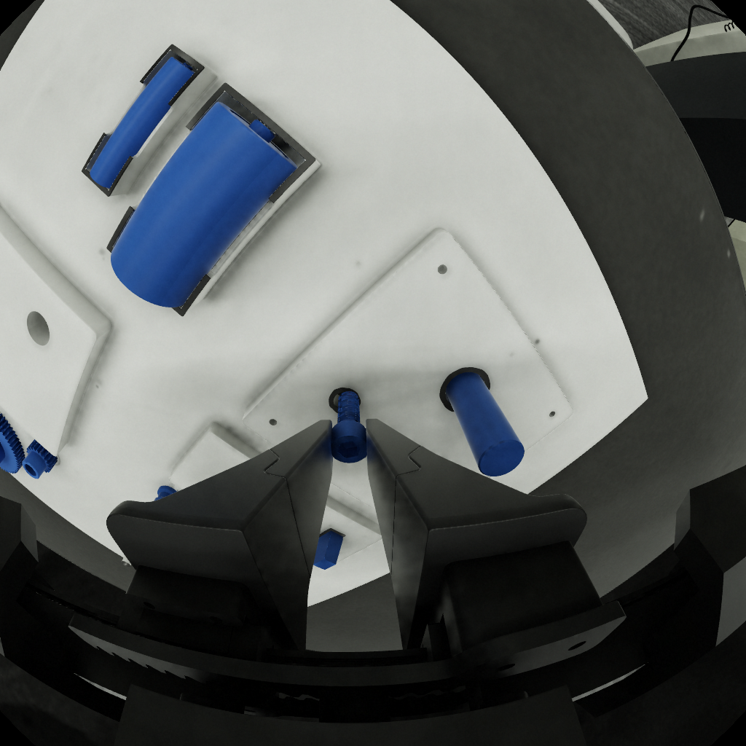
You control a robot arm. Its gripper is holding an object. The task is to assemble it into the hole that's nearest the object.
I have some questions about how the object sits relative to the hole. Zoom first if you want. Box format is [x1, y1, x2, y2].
[290, 360, 390, 460]
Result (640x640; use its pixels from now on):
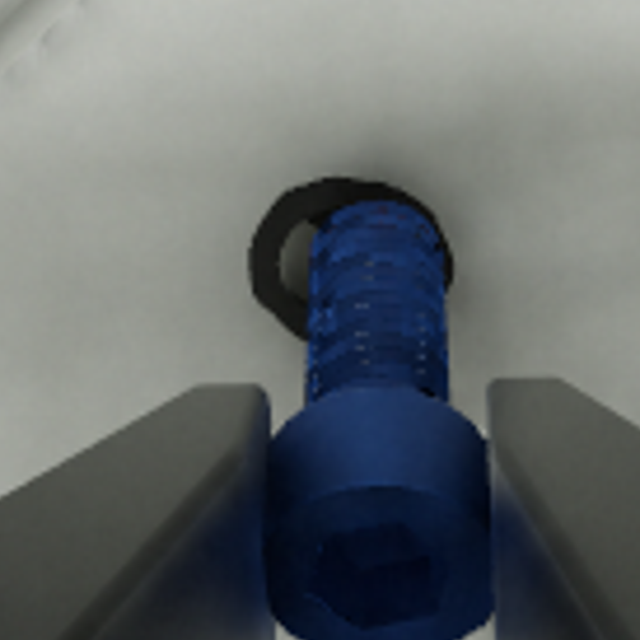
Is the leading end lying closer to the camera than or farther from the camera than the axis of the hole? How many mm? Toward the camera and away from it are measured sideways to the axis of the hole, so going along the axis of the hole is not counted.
2.1 mm closer
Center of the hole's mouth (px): (350, 265)
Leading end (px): (376, 255)
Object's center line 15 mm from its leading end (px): (377, 413)
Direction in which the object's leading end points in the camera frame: [-0.06, -0.52, 0.85]
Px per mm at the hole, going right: 16.1
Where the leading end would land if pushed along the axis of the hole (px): (376, 237)
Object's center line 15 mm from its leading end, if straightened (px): (378, 408)
